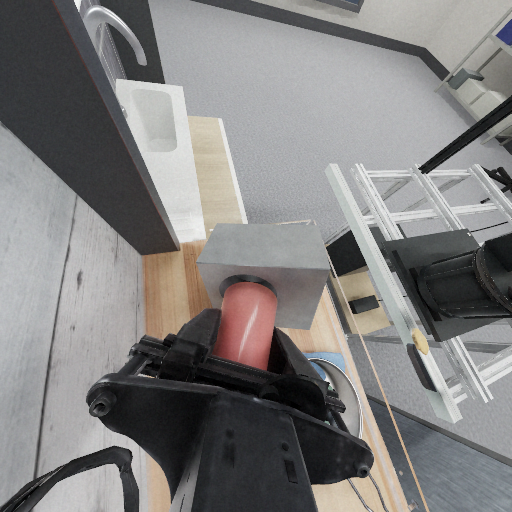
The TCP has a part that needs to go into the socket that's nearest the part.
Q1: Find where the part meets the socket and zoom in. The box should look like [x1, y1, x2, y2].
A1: [160, 220, 330, 390]
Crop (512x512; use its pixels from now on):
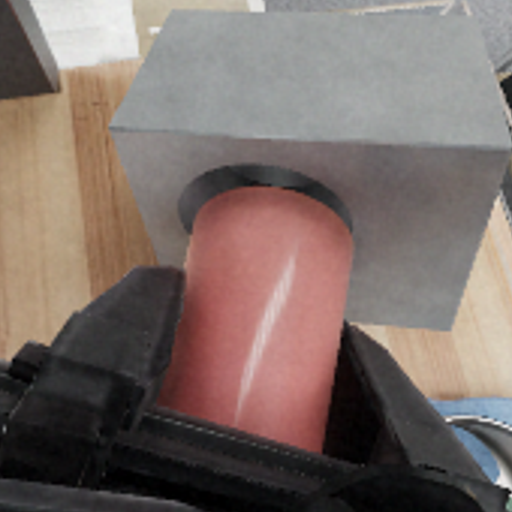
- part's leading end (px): (272,242)
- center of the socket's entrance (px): (264,223)
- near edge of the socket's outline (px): (273,165)
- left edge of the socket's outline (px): (178,208)
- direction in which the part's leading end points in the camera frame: [0.13, -0.61, 0.78]
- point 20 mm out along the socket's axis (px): (251,294)
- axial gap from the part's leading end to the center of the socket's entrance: 2.1 mm
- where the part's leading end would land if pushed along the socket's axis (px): (273,235)
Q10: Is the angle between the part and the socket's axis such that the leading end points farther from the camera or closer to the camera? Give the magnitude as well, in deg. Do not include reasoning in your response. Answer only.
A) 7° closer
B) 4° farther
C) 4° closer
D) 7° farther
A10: B
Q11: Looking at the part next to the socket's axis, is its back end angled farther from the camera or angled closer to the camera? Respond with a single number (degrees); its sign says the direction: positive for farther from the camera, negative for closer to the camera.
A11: -4
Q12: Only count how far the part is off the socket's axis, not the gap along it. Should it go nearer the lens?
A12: Yes
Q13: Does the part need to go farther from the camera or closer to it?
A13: Closer to the camera, by 4.6 mm.
